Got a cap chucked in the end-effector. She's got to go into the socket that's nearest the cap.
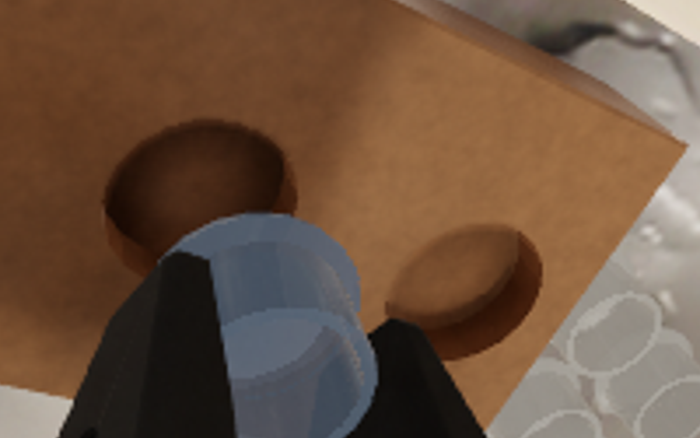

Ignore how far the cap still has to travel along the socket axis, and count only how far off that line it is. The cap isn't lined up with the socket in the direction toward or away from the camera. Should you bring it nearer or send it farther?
Farther
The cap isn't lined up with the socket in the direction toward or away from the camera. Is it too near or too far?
Too near
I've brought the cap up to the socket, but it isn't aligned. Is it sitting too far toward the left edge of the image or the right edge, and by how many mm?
The right edge, 1.9 mm
